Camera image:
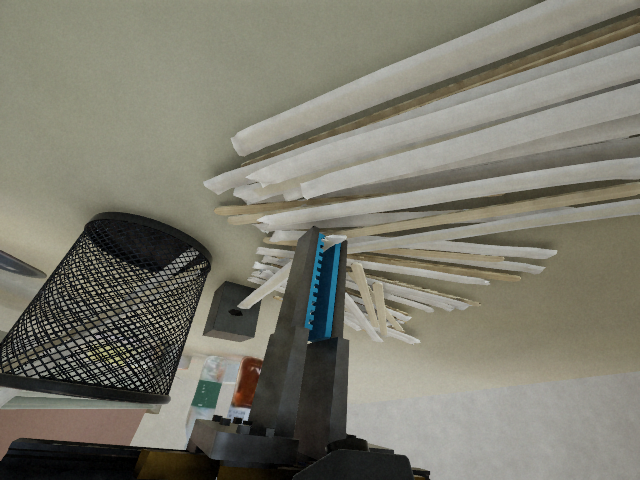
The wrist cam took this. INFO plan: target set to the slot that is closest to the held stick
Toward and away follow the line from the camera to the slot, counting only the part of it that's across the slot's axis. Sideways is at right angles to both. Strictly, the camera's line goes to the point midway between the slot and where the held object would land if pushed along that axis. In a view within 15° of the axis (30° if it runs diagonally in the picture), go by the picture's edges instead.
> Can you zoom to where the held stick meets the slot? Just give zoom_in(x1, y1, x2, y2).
zoom_in(190, 260, 290, 360)
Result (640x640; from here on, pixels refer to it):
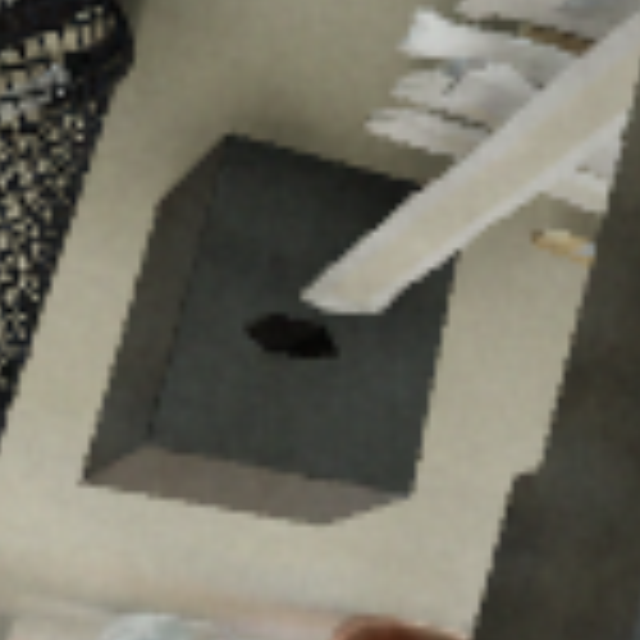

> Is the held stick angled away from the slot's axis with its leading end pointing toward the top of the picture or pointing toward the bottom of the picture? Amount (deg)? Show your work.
Leading end at (336, 303)
50 mm back along its center line: (468, 203)
If it were straight, that would be at (476, 217)
The difference has a component of 16.0 px toward the top of the picture
At about 8.64 px/mm, that's 16.0 / 8.64 = 1.9 mm
Its rear end leans asin(1.9 / 50) = 2° that way, so its leading end points toward the bottom of the picture
=> down, 2 deg

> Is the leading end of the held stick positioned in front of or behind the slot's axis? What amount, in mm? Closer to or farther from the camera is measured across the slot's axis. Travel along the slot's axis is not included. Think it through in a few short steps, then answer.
Leading end at (336, 303), slot at (292, 338)
Gap along the axis ≈ 1.2 mm
Pushed straight in, it lands at (333, 305)
Its miss has a component of 51.8 px away from the viewer
Scale that way ≈ 7.37 px/mm
Offset = 51.8 / 7.37 = 7.0 mm
=> behind, 7.0 mm
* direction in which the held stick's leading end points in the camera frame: [-0.51, 0.41, 0.75]
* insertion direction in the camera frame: [-0.53, 0.38, 0.76]
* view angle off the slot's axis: 19 deg
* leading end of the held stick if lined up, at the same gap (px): (295, 336)
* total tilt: 2 deg
